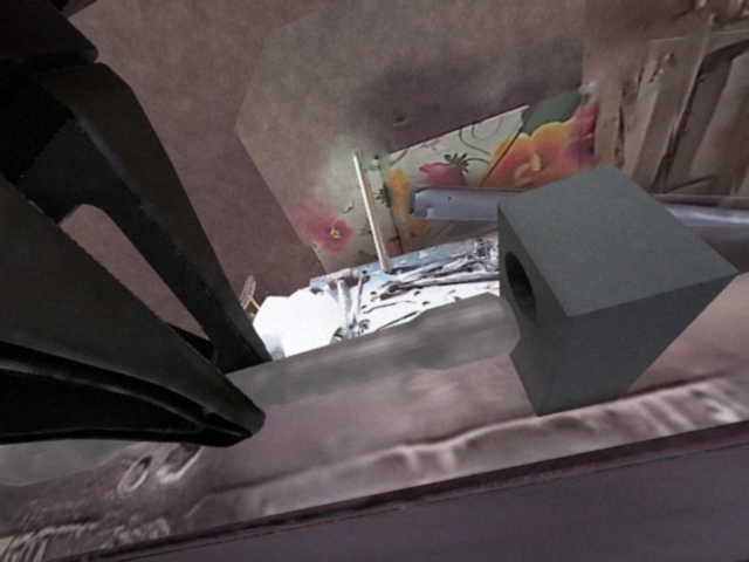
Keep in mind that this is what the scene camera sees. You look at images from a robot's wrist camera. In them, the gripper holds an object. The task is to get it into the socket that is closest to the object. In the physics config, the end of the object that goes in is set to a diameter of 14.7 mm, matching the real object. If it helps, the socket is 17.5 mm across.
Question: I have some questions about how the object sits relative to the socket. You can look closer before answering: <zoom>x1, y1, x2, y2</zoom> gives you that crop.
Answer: <zoom>240, 100, 600, 460</zoom>
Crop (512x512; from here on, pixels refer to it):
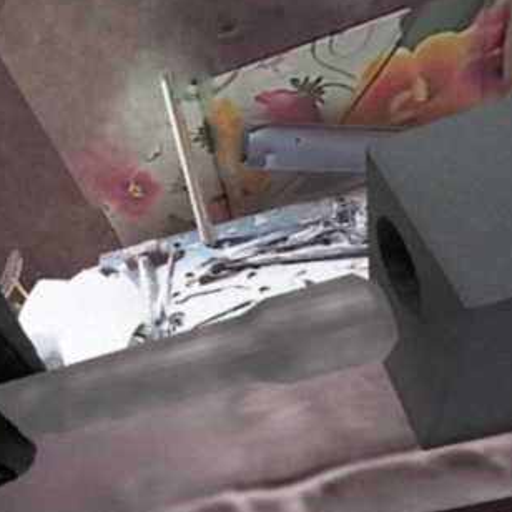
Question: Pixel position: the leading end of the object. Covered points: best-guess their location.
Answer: (385, 311)
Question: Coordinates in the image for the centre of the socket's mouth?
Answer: (397, 265)
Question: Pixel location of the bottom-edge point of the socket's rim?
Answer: (416, 317)
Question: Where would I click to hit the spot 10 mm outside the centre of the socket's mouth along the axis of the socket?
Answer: (337, 283)
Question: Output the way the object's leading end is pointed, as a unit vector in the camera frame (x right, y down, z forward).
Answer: [0.94, -0.30, -0.17]
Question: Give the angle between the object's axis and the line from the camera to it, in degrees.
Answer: 79°
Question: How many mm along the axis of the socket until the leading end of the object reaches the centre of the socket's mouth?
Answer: 4.4 mm
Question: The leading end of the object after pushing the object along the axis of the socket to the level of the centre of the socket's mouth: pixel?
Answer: (412, 303)
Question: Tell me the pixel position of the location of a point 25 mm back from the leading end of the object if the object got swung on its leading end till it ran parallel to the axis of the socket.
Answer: (238, 350)
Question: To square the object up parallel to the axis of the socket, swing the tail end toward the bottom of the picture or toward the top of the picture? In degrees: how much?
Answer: 0°
